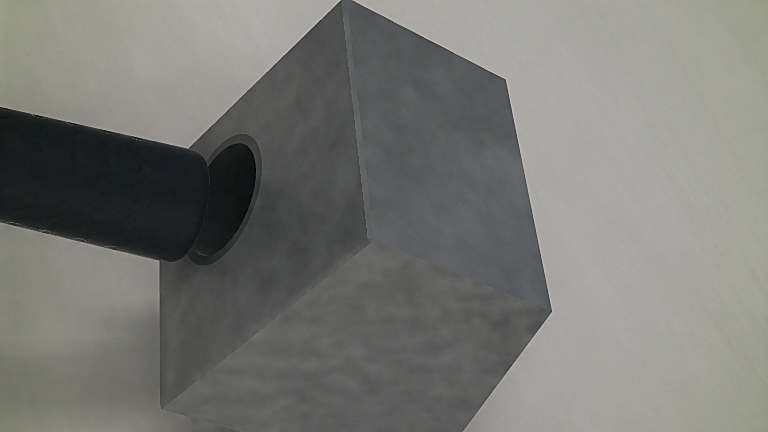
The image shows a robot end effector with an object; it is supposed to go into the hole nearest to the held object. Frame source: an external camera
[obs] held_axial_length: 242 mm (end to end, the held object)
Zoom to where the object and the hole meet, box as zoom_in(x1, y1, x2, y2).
zoom_in(0, 82, 350, 432)
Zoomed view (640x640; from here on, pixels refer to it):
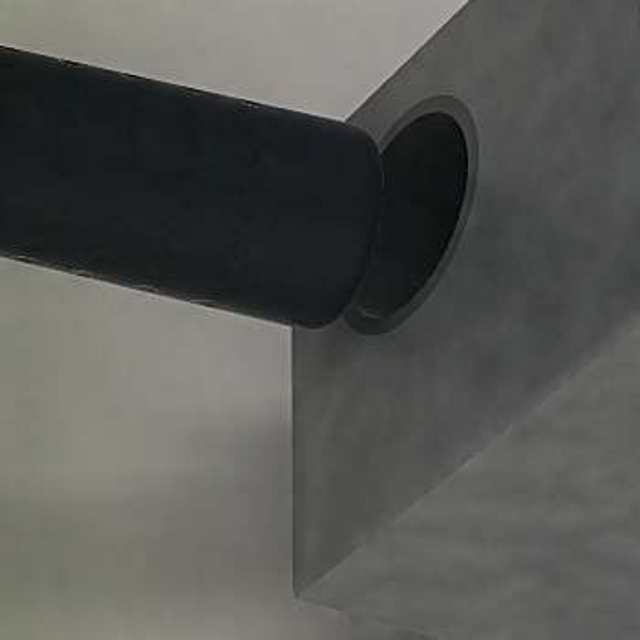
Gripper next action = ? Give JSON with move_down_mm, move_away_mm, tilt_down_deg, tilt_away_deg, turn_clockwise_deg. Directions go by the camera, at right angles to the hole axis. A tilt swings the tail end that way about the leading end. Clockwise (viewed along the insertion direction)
{"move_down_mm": -3.9, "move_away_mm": -1.3, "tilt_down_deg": -7, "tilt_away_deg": -6, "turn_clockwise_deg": 0}
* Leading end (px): [346, 231]
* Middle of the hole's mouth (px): [404, 214]
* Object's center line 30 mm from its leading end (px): [72, 167]
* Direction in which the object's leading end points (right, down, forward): [0.86, 0.21, 0.46]
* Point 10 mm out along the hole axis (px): [325, 183]
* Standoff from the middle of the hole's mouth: 5.0 mm
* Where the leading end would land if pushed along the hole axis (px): [386, 246]
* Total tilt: 9.6 degrees
